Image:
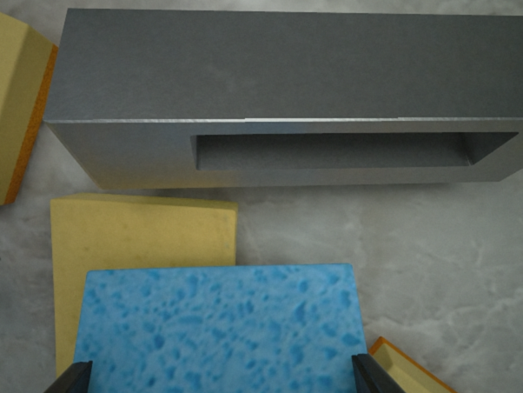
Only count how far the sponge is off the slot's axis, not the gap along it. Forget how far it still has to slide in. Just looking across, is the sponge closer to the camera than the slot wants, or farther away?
farther away
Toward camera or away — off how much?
26.0 mm away from the camera.
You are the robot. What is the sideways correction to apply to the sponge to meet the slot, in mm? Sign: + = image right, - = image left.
+37.4 mm
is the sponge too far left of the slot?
yes
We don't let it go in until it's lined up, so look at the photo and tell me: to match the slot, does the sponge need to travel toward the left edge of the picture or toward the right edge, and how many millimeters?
Toward the right edge, 37.4 mm
